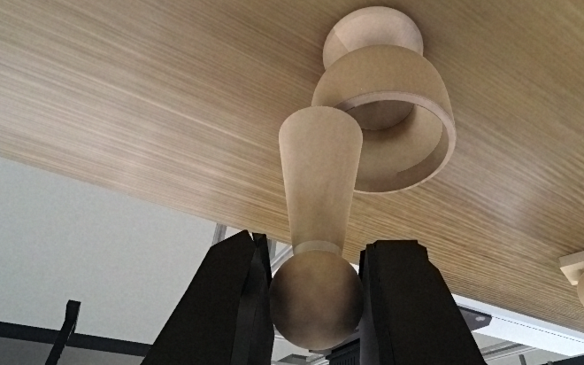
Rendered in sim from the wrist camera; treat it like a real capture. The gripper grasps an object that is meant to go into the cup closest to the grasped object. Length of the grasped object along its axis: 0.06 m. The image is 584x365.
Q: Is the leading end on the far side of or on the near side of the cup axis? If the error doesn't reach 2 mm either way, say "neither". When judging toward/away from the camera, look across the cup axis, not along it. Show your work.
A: Leading end at (320, 139), cup at (381, 151)
Gap along the axis ≈ 5.2 mm
Pushed straight in, it lands at (321, 127)
Its miss has a component of 27.0 px to the near side
Scale that way ≈ 2.27 px/mm
Offset = 27.0 / 2.27 = 11.9 mm
Answer: near side

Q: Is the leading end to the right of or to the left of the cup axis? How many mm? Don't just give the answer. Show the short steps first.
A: Leading end at (320, 139), cup at (381, 151)
Gap along the axis ≈ 5.2 mm
Pushed straight in, it lands at (321, 127)
Its miss has a component of 59.6 px left
Scale that way ≈ 3.15 px/mm
Offset = 59.6 / 3.15 = 18.9 mm
Answer: left, 18.9 mm

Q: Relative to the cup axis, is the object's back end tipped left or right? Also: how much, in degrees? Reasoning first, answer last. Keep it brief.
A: Leading end at (320, 139)
50 mm back along its center line: (316, 300)
If it were straight, that would be at (315, 303)
The difference has a component of 2.4 px right
At about 4.69 px/mm, that's 2.4 / 4.69 = 0.5 mm
Its back end leans asin(0.5 / 50) = 1° that way, so its leading end points left
Answer: right, 1 degree

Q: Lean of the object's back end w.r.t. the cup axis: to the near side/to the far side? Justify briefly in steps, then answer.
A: If it were straight, the object would be seen about 44° from end-on
It's seen about 42° from end-on
Its back end leans 44 - 42 = 2° to the near side, so its leading end points to the far side
Answer: near side

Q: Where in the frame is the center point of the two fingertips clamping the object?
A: (316, 264)

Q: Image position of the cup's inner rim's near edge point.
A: (384, 99)

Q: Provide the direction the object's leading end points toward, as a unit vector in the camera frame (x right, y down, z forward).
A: [0.01, -0.76, 0.65]

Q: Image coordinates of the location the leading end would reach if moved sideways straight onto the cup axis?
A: (383, 163)
